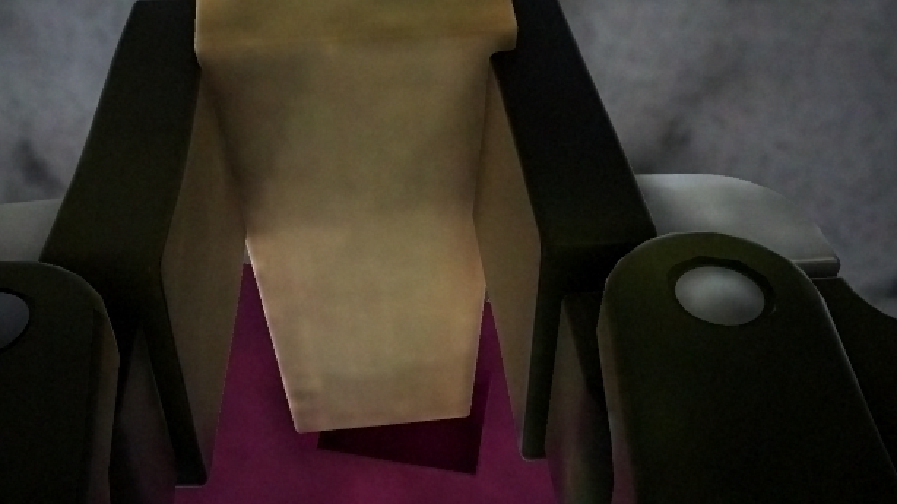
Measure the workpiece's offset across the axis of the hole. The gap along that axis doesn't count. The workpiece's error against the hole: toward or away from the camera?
Away

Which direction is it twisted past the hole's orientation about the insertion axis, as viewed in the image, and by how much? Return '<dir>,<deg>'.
counterclockwise,16

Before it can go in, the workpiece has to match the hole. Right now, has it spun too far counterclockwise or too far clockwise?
counterclockwise

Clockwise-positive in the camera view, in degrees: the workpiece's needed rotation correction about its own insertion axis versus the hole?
16°

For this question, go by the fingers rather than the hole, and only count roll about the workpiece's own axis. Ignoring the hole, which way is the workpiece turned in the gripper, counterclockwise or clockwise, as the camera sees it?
It's turned counterclockwise in the gripper.

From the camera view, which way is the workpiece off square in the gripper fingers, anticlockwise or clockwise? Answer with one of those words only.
anticlockwise

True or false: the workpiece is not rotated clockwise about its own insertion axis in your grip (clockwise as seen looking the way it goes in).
True

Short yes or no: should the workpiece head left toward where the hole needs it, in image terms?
No
